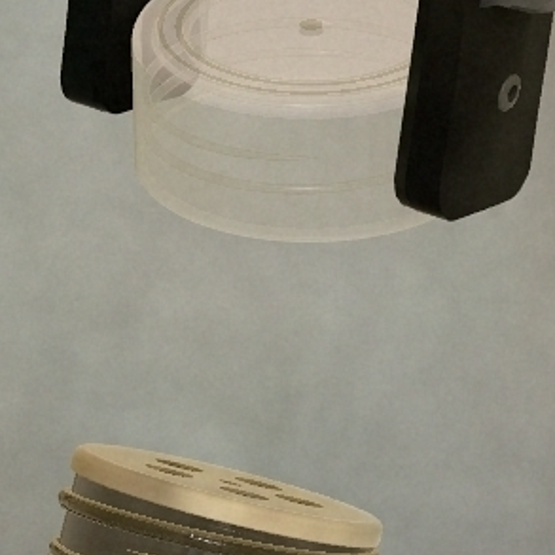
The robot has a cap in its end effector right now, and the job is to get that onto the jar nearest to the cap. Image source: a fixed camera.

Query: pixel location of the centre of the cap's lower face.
(312, 158)
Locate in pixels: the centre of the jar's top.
(230, 481)
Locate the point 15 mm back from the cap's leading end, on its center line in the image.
(311, 48)
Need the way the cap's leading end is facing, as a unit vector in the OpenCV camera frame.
[0.01, 0.87, 0.50]
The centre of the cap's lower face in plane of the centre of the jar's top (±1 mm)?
no
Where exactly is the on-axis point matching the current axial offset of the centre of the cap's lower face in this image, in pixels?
(313, 158)
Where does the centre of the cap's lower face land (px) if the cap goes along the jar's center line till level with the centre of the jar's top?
(229, 481)
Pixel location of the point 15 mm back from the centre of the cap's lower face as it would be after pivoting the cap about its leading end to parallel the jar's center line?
(342, 39)
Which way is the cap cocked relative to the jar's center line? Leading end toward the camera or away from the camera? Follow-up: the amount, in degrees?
away, 27°
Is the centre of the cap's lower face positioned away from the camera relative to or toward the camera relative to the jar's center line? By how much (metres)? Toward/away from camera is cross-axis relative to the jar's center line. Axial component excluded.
Unclear from this view: somewhere between 0.002 m toward and 0.008 m away. A closer look or another angle would help.
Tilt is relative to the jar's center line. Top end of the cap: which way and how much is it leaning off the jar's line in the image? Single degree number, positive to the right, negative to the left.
-13°
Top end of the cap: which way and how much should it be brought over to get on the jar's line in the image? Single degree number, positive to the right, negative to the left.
13°
